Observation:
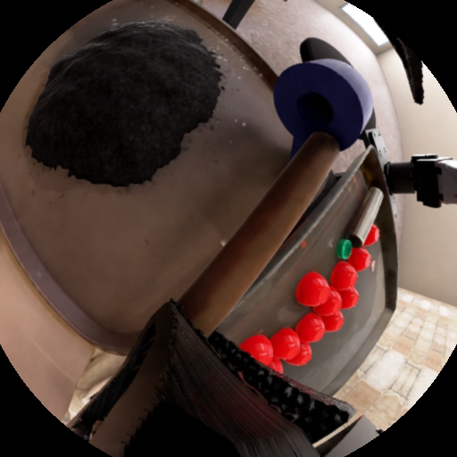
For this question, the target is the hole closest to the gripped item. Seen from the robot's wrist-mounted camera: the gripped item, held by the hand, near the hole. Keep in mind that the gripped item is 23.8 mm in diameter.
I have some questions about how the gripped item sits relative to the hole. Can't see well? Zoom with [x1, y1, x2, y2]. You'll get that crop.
[240, 40, 450, 250]
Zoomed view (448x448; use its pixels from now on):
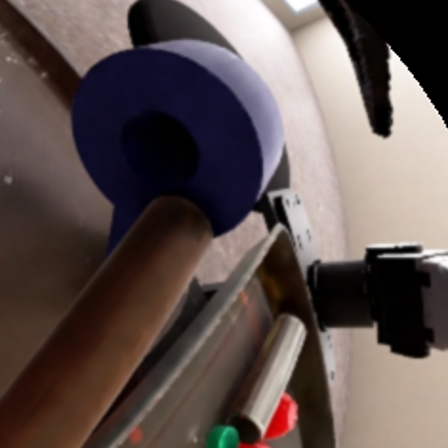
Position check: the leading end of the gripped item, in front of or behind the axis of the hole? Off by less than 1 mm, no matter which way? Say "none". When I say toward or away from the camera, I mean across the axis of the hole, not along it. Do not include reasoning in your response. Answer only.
Behind
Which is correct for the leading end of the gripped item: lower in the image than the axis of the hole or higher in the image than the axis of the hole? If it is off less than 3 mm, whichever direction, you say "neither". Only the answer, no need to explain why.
Lower
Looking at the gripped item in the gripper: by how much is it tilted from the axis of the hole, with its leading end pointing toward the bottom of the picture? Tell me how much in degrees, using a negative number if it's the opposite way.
-5
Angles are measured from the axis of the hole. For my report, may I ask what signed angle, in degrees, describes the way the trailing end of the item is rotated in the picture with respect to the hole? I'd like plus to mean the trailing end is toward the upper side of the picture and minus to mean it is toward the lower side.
-5°
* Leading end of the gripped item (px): (179, 225)
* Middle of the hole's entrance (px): (158, 150)
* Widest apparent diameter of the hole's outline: 88 px
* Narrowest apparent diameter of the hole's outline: 67 px
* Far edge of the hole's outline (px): (137, 174)
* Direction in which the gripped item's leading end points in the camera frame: [0.63, -0.75, 0.21]
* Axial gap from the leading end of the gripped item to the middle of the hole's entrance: 3 mm
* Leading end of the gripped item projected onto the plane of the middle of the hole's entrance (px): (183, 221)
